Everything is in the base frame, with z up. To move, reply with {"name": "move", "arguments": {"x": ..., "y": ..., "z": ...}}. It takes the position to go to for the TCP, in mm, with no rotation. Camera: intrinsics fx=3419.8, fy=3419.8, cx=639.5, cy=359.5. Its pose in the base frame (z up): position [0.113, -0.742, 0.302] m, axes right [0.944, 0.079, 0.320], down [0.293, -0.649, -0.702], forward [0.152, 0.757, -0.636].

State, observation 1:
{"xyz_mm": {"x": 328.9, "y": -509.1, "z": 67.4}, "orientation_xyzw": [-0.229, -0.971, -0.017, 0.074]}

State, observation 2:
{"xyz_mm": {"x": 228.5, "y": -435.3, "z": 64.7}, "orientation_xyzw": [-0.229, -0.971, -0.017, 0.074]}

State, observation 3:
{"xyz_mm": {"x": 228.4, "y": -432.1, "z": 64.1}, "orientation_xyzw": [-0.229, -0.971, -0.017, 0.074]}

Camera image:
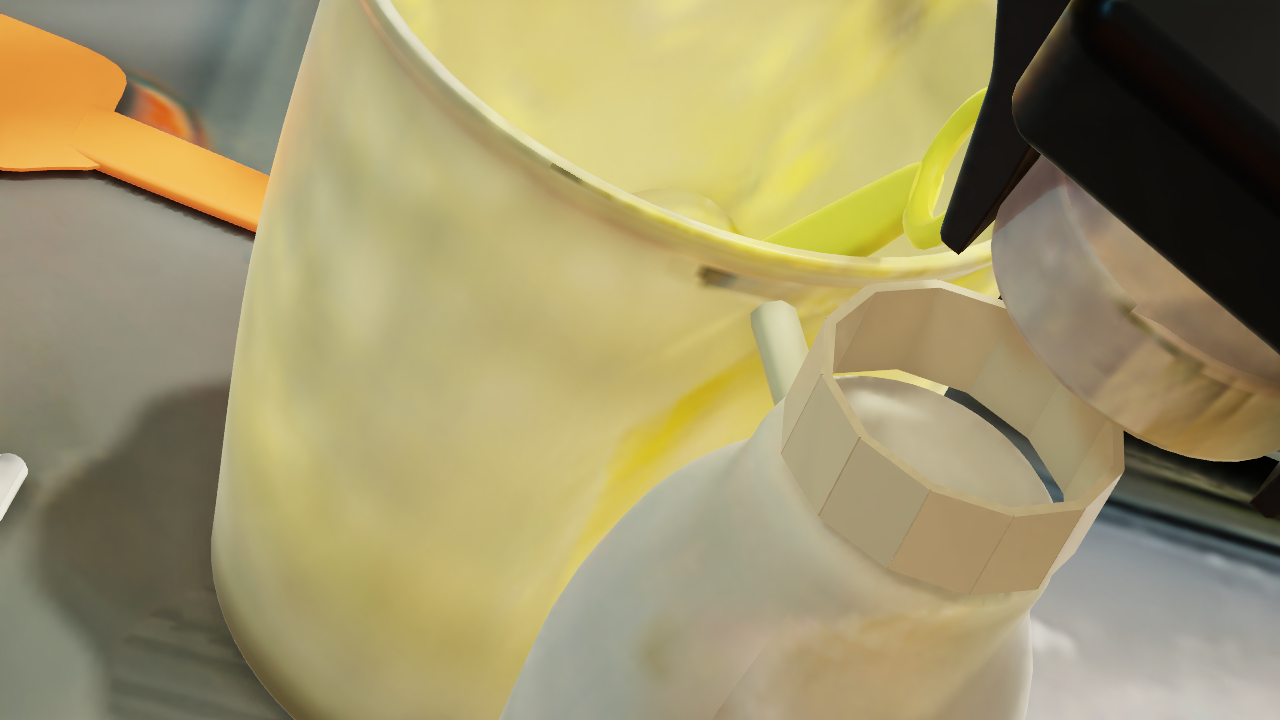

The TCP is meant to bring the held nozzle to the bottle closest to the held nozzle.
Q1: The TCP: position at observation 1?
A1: {"x": 328.9, "y": -509.1, "z": 67.4}
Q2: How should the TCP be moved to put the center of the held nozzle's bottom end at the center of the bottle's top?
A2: {"name": "move", "arguments": {"x": 211.9, "y": -438.2, "z": 49.5}}
